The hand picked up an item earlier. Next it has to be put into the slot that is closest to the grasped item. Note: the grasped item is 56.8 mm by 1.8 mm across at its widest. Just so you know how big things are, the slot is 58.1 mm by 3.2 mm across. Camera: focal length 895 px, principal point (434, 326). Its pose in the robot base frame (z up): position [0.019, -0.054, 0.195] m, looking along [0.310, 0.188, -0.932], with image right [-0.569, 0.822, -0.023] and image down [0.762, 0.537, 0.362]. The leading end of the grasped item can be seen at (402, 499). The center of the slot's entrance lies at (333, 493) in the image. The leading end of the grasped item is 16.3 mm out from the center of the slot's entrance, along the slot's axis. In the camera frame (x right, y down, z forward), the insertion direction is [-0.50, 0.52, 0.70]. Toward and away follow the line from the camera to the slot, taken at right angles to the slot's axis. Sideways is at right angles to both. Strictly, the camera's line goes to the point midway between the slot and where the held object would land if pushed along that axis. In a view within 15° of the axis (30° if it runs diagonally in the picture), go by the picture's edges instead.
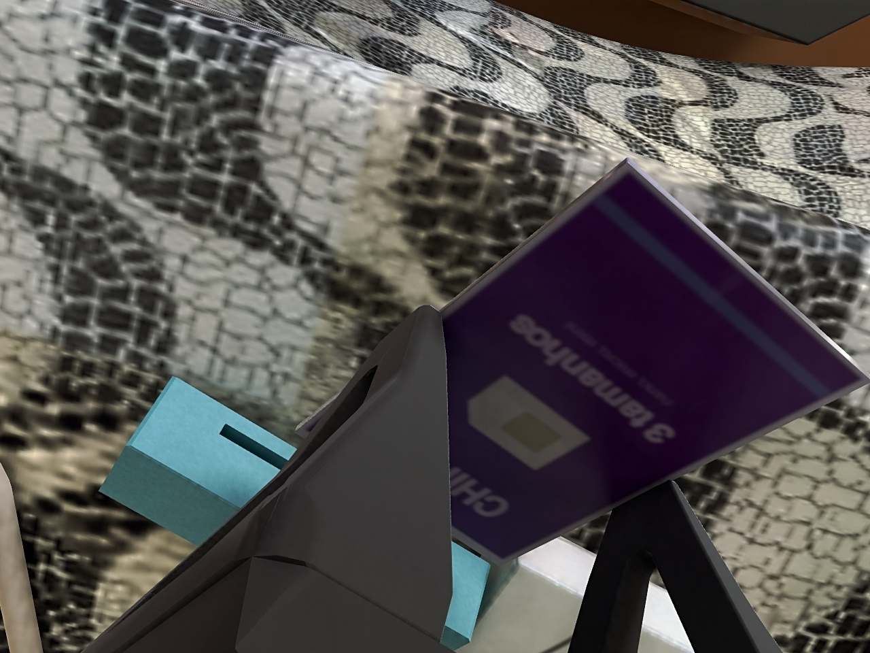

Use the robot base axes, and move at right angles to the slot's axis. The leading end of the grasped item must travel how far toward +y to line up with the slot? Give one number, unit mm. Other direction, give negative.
-10.7
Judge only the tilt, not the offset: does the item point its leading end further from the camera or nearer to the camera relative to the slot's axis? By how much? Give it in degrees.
Nearer, 7°
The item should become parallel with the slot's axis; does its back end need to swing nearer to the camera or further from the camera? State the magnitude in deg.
Nearer, 7°
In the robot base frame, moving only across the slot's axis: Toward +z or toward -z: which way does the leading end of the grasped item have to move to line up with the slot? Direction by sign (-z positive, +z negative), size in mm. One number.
2.3
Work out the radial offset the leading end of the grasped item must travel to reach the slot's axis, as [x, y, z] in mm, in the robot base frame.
[-1.1, -10.7, -2.3]
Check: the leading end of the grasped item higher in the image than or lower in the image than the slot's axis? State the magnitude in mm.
Lower, 10.8 mm
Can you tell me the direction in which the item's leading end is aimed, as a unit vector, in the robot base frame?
[0.92, -0.13, -0.38]
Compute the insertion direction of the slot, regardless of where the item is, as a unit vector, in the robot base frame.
[0.89, 0.00, -0.45]
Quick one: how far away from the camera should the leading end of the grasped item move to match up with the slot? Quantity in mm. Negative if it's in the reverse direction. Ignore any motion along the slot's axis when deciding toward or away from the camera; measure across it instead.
-1.8
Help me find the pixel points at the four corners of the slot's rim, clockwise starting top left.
(225, 423), (439, 549), (435, 561), (219, 433)
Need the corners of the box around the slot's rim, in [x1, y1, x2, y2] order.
[219, 423, 439, 561]
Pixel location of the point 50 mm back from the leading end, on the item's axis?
(565, 396)
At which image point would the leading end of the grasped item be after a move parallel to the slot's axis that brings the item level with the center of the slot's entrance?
(368, 526)
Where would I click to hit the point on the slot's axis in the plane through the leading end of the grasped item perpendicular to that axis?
(364, 464)
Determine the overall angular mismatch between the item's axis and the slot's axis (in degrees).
8°
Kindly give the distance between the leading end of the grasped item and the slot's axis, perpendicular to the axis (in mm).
11.0 mm
